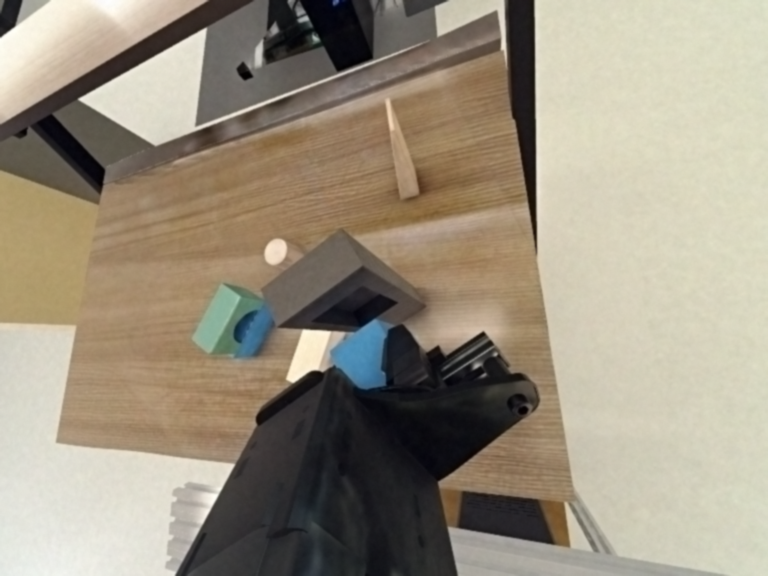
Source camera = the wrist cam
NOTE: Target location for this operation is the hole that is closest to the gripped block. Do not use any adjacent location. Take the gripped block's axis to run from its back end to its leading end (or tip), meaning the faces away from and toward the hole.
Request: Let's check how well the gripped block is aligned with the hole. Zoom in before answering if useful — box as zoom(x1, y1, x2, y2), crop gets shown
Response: zoom(270, 230, 460, 420)
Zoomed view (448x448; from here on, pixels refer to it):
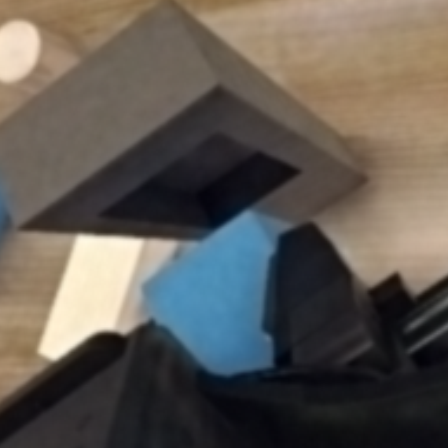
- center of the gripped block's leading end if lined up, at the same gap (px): (252, 256)
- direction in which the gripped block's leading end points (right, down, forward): [-0.48, -0.78, 0.40]
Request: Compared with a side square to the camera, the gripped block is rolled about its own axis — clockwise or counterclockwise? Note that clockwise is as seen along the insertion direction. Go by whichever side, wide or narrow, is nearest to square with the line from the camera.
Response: counterclockwise
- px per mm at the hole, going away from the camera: 1.1
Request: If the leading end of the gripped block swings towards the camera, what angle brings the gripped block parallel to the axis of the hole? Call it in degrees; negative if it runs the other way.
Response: 5
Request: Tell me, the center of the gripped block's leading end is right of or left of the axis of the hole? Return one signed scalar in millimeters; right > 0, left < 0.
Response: -0.6
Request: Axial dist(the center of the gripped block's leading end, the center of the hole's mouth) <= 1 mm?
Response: no
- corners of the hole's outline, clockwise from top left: (95, 216), (216, 131), (303, 171), (216, 229)
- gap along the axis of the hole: 19.4 mm
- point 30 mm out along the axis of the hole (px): (273, 294)
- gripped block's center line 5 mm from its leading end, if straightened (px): (260, 275)
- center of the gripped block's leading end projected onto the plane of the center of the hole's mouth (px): (214, 191)
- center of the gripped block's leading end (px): (250, 257)
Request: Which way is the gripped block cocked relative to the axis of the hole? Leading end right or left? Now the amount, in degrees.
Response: 0 degrees
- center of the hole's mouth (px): (216, 190)
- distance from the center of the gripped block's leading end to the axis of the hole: 0.6 mm
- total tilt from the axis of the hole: 5 degrees
